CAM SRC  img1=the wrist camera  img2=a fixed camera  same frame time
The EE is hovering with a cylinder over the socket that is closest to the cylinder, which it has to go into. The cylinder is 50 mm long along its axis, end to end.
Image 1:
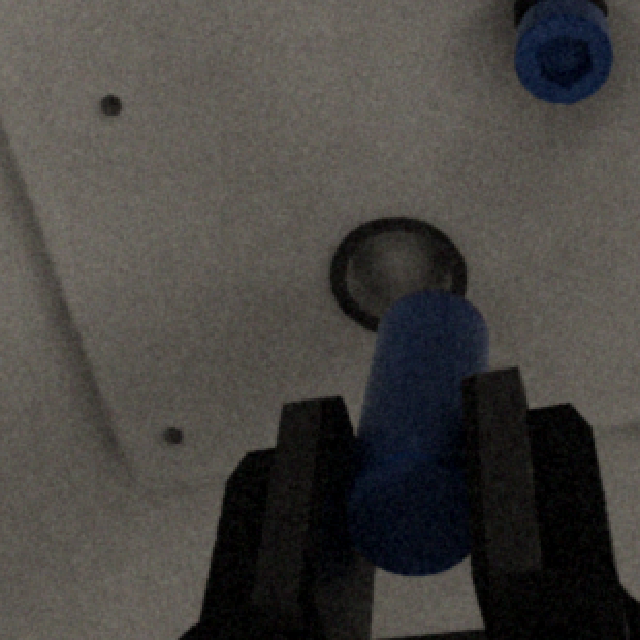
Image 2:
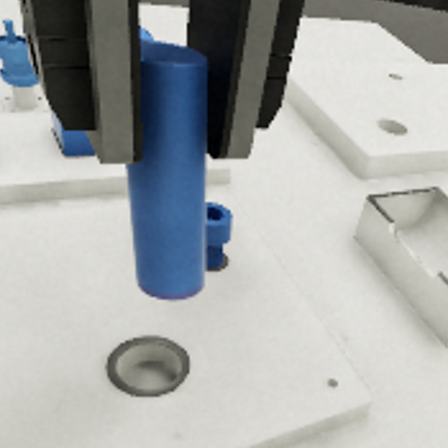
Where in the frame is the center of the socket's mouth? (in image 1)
[398, 278]

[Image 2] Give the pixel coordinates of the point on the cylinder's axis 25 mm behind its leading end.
[168, 185]

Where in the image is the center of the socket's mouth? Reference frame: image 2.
[149, 365]

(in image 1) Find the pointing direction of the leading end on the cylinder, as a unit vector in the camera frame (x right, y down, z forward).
[0.14, -0.38, 0.91]

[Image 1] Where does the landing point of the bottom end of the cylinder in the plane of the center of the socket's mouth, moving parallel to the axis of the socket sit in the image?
[440, 255]

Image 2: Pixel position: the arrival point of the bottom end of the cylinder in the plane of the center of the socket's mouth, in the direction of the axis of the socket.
[172, 350]

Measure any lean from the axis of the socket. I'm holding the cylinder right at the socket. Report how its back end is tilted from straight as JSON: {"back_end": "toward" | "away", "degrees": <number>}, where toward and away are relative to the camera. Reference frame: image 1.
{"back_end": "toward", "degrees": 8}

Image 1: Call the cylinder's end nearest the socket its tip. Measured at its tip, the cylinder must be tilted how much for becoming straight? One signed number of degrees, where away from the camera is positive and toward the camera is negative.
-8°

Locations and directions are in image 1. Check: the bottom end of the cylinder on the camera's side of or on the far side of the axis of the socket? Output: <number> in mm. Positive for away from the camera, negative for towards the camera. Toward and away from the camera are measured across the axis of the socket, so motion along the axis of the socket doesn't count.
-5.0

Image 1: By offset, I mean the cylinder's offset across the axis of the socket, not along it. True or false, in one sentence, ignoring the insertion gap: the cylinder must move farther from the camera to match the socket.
True, it must move farther from the camera.

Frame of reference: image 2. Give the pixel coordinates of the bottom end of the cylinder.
[171, 283]

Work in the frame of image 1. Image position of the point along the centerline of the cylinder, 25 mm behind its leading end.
[426, 416]

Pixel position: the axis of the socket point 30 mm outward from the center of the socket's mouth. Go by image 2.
[143, 282]

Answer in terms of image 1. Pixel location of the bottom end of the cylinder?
[433, 339]

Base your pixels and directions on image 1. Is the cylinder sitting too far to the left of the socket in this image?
No

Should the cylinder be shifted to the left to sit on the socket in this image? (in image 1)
Yes
